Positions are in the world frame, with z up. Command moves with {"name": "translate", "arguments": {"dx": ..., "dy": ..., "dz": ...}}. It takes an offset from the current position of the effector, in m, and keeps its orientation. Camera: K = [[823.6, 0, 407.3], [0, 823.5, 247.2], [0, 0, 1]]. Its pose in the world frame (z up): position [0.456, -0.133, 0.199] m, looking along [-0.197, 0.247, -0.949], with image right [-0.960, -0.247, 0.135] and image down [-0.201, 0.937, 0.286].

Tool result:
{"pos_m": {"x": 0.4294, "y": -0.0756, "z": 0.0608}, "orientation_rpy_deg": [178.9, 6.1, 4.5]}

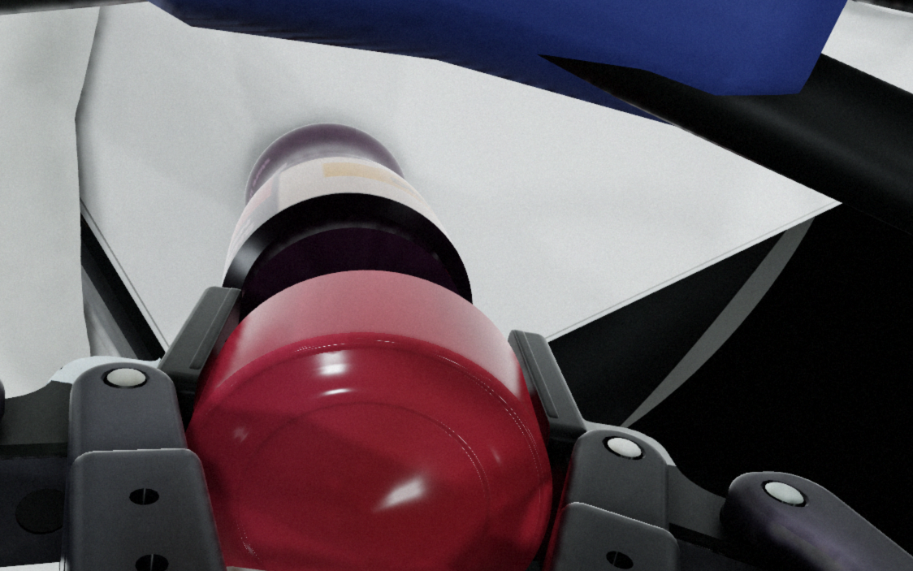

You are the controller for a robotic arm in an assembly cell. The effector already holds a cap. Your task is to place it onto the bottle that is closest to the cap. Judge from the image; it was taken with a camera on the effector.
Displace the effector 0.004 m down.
{"name": "translate", "arguments": {"dx": 0.0000, "dy": 0.0000, "dz": -0.0040}}

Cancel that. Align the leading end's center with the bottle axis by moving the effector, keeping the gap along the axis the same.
{"name": "translate", "arguments": {"dx": 0.0016, "dy": -0.0030, "dz": 0.0000}}
